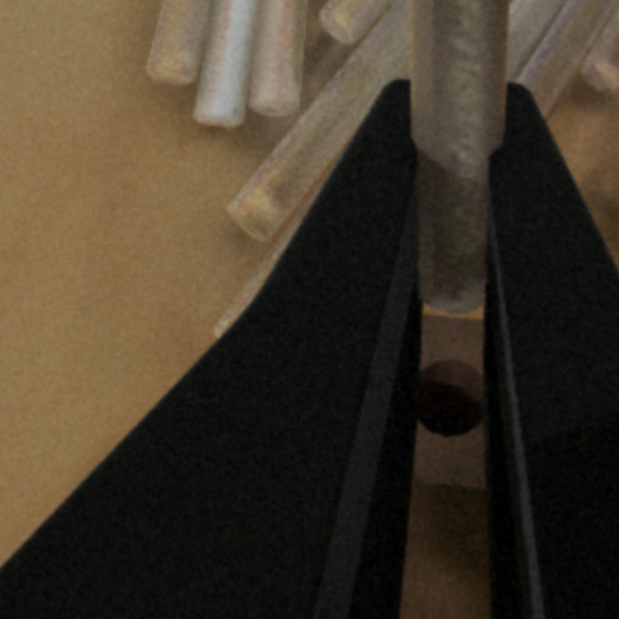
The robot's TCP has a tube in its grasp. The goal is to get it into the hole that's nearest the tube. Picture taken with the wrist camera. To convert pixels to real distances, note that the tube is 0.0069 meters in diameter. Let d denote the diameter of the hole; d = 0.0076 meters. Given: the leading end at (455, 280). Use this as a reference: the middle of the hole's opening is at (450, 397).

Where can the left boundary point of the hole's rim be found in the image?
(409, 395)
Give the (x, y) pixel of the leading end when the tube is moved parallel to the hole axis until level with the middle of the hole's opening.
(449, 460)
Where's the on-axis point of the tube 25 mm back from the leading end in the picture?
(459, 40)
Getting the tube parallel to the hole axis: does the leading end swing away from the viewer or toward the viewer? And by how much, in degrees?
away, 4°
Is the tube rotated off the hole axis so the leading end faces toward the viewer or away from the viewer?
toward
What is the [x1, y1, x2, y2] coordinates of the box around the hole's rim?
[410, 359, 489, 436]
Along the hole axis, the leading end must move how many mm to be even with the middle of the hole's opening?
26.4 mm
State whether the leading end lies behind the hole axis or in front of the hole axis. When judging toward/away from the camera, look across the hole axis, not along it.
in front
